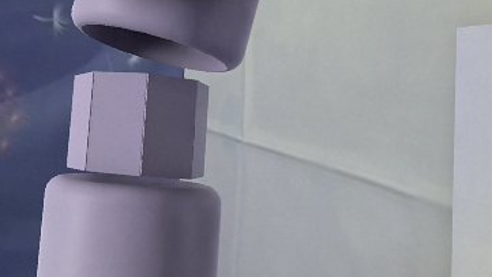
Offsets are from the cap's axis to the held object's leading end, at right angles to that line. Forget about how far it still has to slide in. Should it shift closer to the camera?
Yes

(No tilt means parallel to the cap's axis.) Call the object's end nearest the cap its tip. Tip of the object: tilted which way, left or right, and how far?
11.2° to the left
